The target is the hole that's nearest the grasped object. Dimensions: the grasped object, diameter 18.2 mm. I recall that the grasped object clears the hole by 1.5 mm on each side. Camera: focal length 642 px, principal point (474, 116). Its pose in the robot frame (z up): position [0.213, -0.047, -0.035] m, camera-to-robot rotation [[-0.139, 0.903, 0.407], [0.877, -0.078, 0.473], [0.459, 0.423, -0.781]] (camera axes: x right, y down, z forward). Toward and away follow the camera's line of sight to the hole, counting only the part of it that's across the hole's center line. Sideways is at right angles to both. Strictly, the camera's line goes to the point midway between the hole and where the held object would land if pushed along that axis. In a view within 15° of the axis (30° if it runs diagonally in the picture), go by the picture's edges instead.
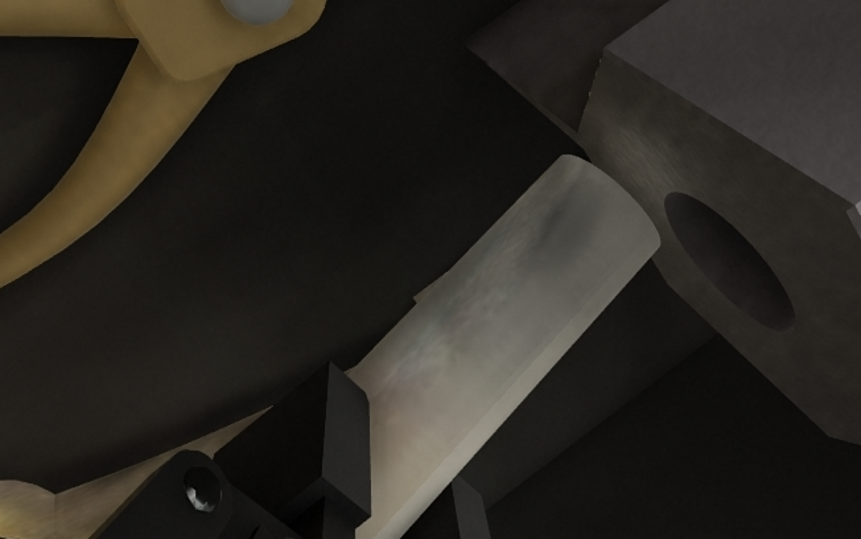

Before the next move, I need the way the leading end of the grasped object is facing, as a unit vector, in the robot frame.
[-0.63, 0.77, -0.13]

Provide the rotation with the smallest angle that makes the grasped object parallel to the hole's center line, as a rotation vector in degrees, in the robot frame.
[6, 4, -5]

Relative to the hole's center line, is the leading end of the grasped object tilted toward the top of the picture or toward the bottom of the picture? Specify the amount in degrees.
Up, 9 deg

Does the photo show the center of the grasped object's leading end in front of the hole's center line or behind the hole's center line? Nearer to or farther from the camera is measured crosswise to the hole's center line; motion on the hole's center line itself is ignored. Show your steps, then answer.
Leading end at (609, 200), hole at (724, 260)
Gap along the axis ≈ 5.0 mm
Pushed straight in, it lands at (636, 179)
Its miss has a component of 13.1 px away from the viewer
Scale that way ≈ 2.35 px/mm
Offset = 13.1 / 2.35 = 5.6 mm
Answer: Behind

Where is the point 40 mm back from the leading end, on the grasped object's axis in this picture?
(401, 423)

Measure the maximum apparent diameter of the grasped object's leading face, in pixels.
134 px

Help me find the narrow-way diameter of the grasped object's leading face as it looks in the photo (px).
34 px

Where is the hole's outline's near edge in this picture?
(755, 248)

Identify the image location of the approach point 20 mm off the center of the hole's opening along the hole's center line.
(601, 361)

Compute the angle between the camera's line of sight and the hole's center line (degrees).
71 deg

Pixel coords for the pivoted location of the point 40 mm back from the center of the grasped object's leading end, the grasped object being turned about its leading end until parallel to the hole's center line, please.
(371, 383)

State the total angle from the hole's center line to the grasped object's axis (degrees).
9 deg
